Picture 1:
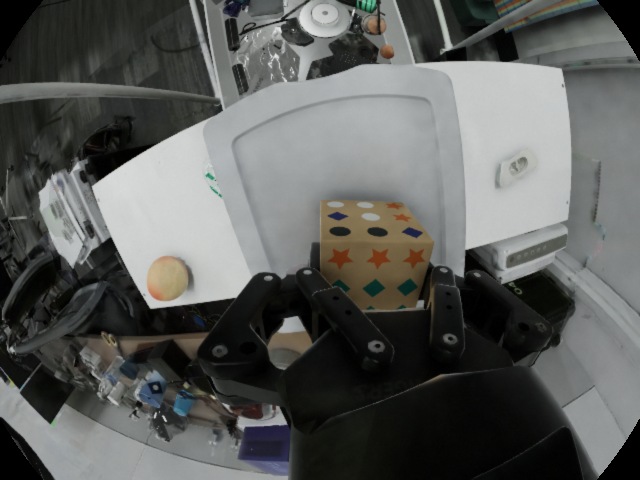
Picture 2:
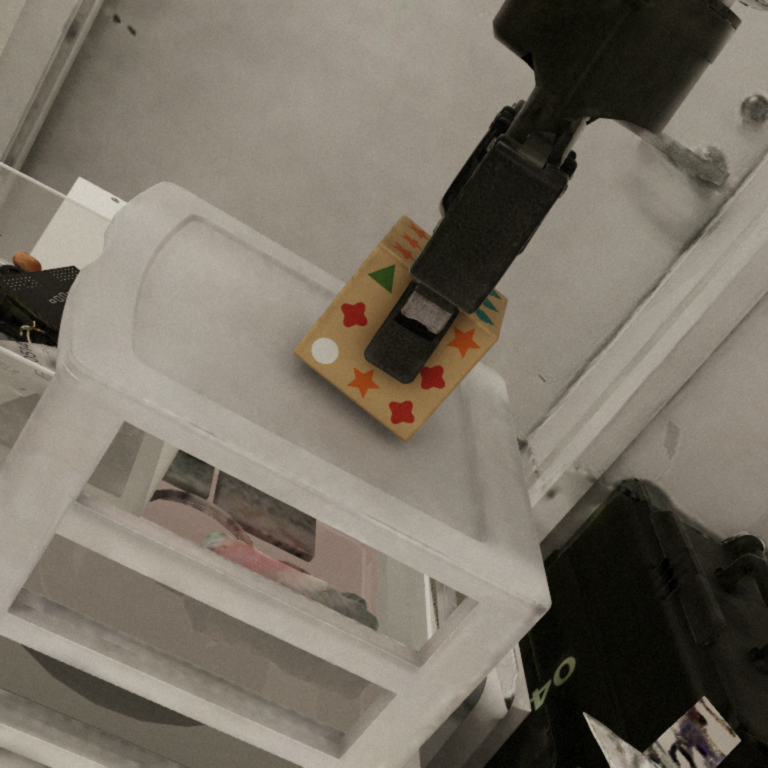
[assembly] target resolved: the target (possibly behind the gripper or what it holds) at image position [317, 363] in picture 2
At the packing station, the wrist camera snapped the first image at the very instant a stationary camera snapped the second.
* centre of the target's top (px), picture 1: [351, 211]
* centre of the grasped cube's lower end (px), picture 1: [359, 237]
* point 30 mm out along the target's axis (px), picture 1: [354, 227]
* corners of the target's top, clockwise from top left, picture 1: [228, 130], [427, 87], [443, 281], [288, 310]
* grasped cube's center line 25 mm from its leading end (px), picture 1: [364, 255]
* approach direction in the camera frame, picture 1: [0.04, -0.41, 0.91]
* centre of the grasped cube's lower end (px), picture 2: [362, 375]
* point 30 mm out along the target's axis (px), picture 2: [356, 307]
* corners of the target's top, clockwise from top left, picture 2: [176, 207], [462, 371], [487, 549], [108, 352]
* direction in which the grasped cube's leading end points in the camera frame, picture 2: [-0.60, 0.71, 0.36]
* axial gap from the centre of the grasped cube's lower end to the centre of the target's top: 4 mm
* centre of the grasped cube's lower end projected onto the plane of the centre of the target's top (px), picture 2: [357, 382]
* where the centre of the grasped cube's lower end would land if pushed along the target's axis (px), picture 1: [359, 235]

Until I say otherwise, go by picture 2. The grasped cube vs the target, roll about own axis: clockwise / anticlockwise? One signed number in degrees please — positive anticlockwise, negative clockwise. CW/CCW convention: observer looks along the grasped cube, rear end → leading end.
-14

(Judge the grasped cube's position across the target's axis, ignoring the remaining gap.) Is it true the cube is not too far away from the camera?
No

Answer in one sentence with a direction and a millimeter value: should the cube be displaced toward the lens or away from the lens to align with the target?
It should be displaced 7 mm toward the lens.

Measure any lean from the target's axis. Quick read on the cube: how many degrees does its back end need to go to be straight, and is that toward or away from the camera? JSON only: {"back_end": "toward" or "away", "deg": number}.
{"back_end": "toward", "deg": 3}

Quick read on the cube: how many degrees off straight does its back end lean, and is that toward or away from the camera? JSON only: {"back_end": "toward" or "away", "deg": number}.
{"back_end": "away", "deg": 3}

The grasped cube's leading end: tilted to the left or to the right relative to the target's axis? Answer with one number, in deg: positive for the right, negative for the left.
-4

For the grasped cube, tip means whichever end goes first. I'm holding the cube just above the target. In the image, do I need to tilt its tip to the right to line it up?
Yes
